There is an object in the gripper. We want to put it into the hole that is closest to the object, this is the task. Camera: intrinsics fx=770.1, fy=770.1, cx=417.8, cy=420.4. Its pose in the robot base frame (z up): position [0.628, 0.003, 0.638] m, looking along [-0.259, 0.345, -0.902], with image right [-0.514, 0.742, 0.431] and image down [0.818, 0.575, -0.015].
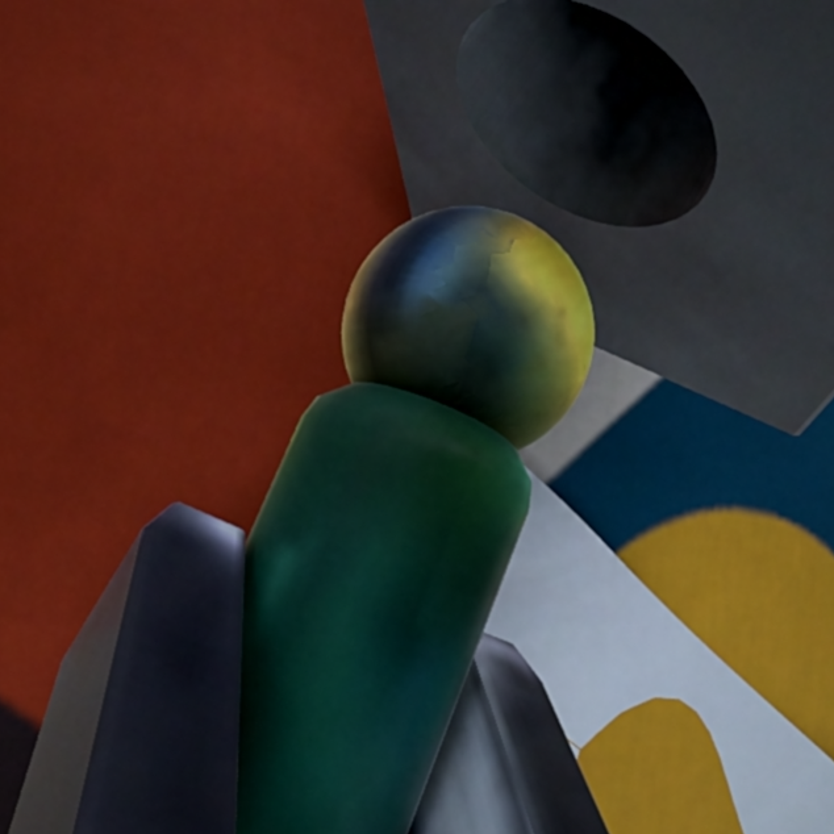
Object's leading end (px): (511, 226)
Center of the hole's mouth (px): (579, 126)
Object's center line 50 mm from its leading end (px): (326, 682)
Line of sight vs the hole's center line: 52°
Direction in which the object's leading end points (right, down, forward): [0.37, -0.91, 0.17]
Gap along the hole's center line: 15 mm
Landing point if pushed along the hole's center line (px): (575, 127)
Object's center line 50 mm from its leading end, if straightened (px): (242, 647)
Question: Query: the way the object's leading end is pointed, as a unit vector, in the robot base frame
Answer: [-0.98, -0.19, 0.02]
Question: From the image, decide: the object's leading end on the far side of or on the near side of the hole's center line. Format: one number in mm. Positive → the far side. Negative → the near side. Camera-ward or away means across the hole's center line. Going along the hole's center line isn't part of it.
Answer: 0
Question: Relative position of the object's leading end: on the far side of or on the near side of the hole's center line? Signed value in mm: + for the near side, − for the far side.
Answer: 0
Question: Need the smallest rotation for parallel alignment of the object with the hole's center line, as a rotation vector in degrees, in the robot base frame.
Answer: [0, -1, -11]
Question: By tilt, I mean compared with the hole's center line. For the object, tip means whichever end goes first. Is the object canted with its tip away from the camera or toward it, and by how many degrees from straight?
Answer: Tip toward the camera, 5°
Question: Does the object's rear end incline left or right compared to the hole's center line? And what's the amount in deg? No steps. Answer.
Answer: Right, 10°
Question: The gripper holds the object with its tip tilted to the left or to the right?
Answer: The tip is tilted to the left.
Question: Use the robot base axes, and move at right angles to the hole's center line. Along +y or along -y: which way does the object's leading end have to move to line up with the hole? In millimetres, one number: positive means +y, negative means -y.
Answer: 0
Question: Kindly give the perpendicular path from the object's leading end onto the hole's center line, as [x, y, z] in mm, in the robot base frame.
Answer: [0.0, 0.1, 0.5]
